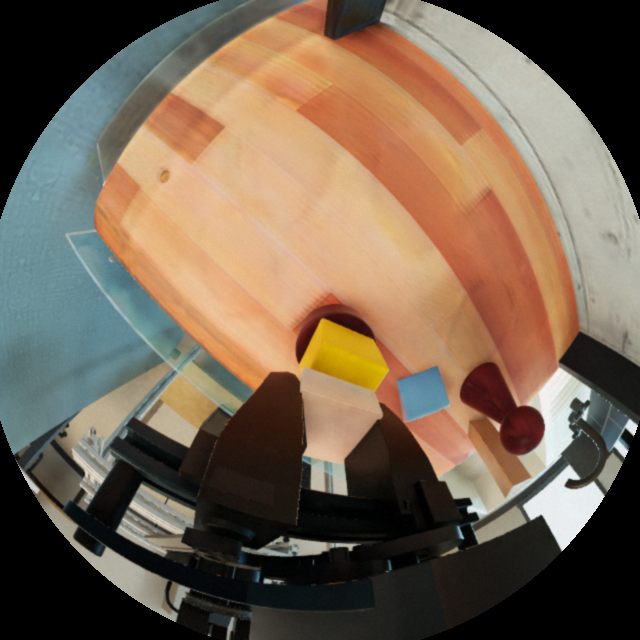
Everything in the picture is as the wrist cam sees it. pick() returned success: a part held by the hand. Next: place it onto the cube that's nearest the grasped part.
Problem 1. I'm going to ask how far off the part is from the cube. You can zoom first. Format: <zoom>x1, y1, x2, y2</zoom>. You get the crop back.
<zoom>220, 260, 420, 460</zoom>
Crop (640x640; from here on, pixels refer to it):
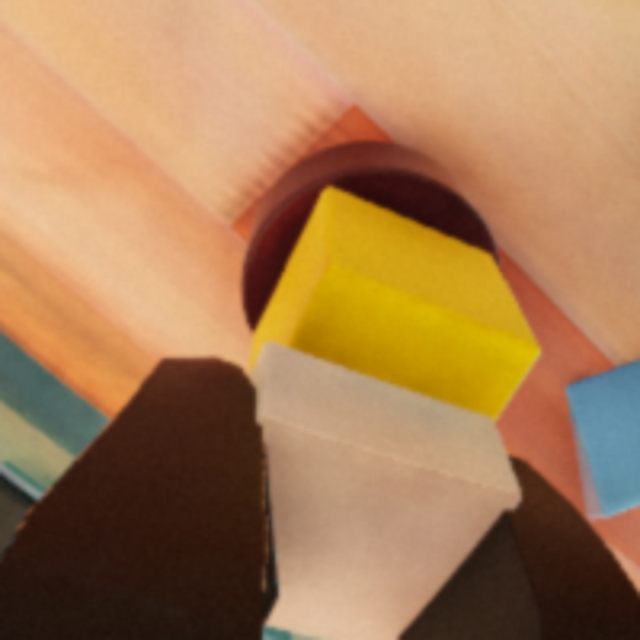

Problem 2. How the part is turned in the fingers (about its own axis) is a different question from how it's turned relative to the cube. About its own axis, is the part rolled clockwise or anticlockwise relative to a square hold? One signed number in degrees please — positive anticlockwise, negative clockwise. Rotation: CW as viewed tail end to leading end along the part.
1

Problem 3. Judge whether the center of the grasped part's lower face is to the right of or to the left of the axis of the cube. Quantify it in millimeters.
7 mm left

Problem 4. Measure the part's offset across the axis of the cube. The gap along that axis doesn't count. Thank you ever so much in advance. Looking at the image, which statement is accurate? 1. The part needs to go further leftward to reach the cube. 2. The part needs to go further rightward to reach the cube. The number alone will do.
2

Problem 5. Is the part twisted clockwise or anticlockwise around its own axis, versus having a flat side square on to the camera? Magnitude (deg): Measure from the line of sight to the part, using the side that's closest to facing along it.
27° clockwise

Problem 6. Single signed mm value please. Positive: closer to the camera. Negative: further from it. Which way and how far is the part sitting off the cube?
-5

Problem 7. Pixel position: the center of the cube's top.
[387, 405]

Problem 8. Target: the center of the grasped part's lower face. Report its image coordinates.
[333, 471]

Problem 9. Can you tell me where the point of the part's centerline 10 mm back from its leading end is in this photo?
[336, 529]

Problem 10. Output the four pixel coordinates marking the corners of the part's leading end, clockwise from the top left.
[266, 336], [495, 416], [386, 573], [182, 514]

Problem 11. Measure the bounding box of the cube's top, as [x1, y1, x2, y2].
[233, 263, 547, 514]

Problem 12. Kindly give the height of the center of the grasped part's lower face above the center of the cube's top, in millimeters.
5

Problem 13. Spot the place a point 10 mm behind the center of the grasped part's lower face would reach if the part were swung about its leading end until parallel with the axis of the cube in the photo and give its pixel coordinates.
[335, 531]

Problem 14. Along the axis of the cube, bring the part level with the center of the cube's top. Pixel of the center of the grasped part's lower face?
[332, 445]
